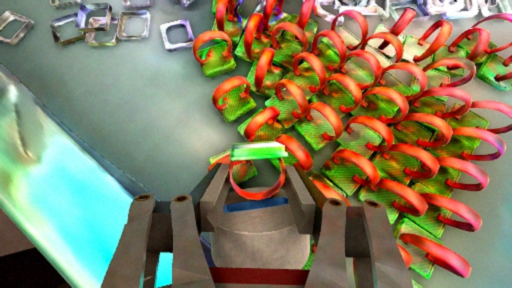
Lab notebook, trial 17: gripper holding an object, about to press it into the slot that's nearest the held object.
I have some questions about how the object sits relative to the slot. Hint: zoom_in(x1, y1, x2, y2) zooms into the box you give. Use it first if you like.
zoom_in(210, 120, 320, 230)
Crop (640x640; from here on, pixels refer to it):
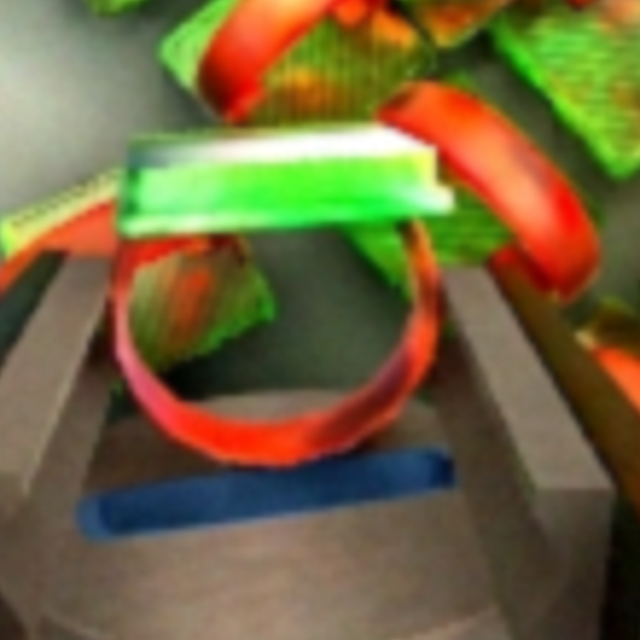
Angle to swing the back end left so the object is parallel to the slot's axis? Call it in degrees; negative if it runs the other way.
0
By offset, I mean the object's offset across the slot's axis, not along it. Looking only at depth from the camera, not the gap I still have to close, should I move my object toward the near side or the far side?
Toward the near side.
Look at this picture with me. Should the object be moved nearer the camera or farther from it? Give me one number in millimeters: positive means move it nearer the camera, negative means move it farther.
+6 mm
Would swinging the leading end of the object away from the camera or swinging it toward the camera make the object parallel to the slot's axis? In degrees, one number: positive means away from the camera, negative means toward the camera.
-1
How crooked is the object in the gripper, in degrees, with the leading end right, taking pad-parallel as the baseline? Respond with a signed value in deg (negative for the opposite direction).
+4
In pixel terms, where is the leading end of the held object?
[281, 455]
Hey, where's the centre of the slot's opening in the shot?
[282, 488]
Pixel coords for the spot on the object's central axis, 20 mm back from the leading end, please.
[275, 327]
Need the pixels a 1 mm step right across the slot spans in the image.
6.9
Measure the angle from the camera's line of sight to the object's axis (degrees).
66°
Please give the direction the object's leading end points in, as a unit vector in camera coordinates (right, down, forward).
[0.05, 0.99, 0.12]
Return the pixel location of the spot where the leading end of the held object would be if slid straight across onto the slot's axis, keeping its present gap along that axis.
[281, 473]
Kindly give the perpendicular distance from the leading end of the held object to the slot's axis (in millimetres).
6 mm
